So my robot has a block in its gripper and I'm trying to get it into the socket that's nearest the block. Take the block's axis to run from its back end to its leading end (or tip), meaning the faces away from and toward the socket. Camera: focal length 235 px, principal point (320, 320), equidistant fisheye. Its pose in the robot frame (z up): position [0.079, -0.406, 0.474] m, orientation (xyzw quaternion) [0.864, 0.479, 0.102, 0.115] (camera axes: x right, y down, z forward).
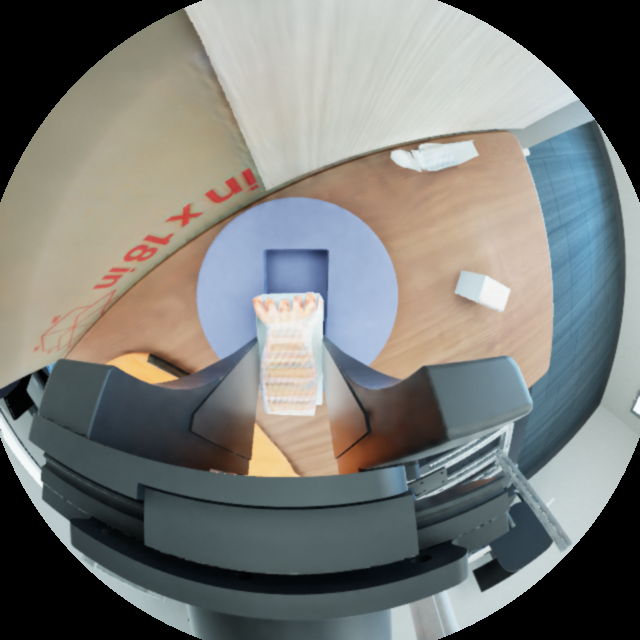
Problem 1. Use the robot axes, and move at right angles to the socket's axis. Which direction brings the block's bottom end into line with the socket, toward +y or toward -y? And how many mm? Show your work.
Move to the right ≈ -0.5 mm, along [0.65, 0.76, 0.00]
Move further from the camera ≈ -25.5 mm, along [0.76, -0.65, 0.00]
y: -0.5 × 0.76 + -25.5 × -0.65 = 16.2 mm
Answer: +y, 16.2 mm
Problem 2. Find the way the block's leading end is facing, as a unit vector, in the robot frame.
[0.03, -0.04, -1.00]
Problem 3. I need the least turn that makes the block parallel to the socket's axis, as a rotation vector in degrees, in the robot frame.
[2, 2, 0]
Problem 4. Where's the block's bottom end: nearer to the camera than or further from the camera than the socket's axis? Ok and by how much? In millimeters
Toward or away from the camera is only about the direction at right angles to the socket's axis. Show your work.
Leading end at (291, 344), socket at (295, 305)
Gap along the axis ≈ 3.0 mm
Pushed straight in, it lands at (292, 342)
Its miss has a component of 37.4 px further from the camera
Scale that way ≈ 1.47 px/mm
Offset = 37.4 / 1.47 = 25.4 mm
Answer: further, 25.4 mm
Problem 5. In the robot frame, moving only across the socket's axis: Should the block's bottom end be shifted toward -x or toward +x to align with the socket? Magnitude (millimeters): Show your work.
Move to the right ≈ -0.5 mm, along [0.65, 0.76, 0.00]
Move further from the camera ≈ -25.5 mm, along [0.76, -0.65, 0.00]
x: -0.5 × 0.65 + -25.5 × 0.76 = -19.7 mm
Answer: -x, 19.7 mm
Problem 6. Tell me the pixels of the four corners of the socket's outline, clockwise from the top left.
(263, 249), (328, 249), (325, 356), (267, 356)
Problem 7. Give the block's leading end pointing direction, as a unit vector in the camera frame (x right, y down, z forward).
[-0.08, -0.25, 0.96]
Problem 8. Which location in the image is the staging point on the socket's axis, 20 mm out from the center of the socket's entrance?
(294, 314)
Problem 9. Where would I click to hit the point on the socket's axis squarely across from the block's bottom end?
(295, 306)
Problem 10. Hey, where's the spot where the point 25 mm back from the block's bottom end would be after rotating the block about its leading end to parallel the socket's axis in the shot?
(289, 362)
